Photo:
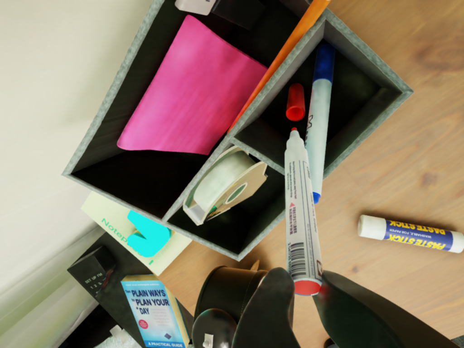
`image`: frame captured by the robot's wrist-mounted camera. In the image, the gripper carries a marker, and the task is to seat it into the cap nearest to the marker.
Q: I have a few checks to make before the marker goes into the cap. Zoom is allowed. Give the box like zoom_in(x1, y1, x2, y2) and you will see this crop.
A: zoom_in(250, 70, 350, 170)
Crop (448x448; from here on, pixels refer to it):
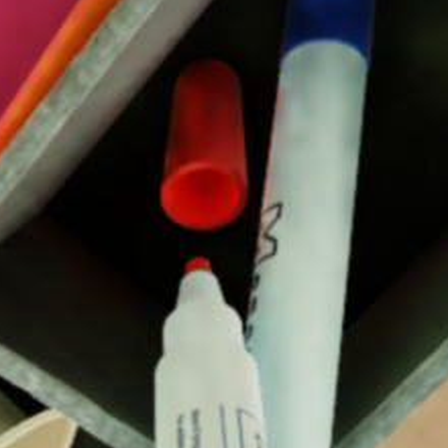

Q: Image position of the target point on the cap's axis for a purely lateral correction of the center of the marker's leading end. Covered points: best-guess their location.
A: (200, 280)

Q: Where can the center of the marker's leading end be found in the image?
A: (197, 264)

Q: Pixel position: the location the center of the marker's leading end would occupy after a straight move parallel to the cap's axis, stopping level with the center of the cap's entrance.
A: (200, 180)

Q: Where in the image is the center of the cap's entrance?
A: (203, 196)

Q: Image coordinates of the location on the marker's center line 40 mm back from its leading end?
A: (209, 422)

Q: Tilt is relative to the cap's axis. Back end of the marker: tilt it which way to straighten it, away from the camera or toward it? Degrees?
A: Away from the camera, 5°

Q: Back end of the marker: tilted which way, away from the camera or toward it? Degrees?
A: Toward the camera, 5°

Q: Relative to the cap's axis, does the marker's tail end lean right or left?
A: right

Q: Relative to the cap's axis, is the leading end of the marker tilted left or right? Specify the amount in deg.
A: left, 4°

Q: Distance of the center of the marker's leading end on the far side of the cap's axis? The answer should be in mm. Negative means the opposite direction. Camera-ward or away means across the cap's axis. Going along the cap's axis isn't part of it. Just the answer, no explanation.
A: -3

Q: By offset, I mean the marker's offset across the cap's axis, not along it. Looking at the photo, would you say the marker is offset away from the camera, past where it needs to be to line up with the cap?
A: No

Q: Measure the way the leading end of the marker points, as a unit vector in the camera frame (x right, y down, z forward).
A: [0.11, -0.68, 0.72]

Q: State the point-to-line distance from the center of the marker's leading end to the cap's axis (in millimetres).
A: 4 mm
